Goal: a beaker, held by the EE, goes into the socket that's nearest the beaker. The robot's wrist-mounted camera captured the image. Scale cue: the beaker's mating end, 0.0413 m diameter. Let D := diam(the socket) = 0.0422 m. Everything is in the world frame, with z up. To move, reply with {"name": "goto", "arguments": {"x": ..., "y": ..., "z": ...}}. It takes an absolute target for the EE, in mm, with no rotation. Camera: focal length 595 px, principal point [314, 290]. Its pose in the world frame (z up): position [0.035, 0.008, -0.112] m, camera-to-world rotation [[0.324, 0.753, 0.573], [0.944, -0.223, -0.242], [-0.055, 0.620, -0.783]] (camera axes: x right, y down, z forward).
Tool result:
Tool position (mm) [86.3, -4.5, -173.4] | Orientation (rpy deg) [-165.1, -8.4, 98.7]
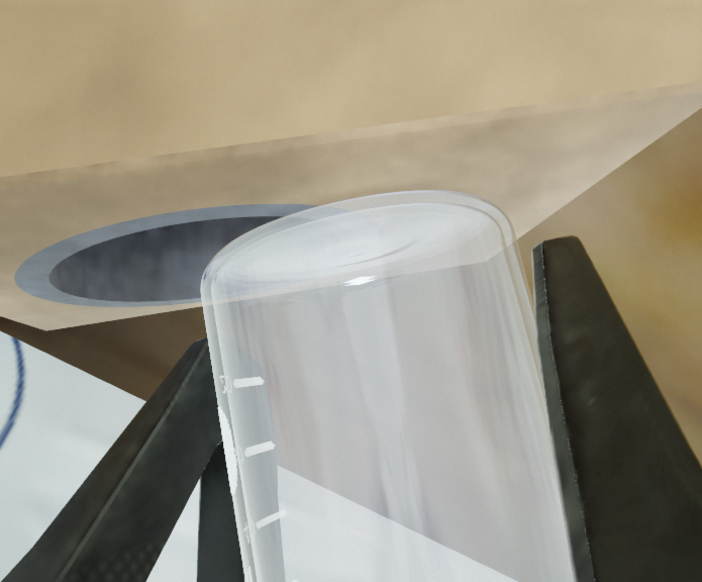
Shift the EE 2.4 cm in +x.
{"name": "goto", "arguments": {"x": 110.3, "y": -4.5, "z": -173.4}}
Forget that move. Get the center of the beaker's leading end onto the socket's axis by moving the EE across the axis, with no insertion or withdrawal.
{"name": "goto", "arguments": {"x": 85.7, "y": -24.9, "z": -173.2}}
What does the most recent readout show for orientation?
[-165.1, -8.4, 98.7]
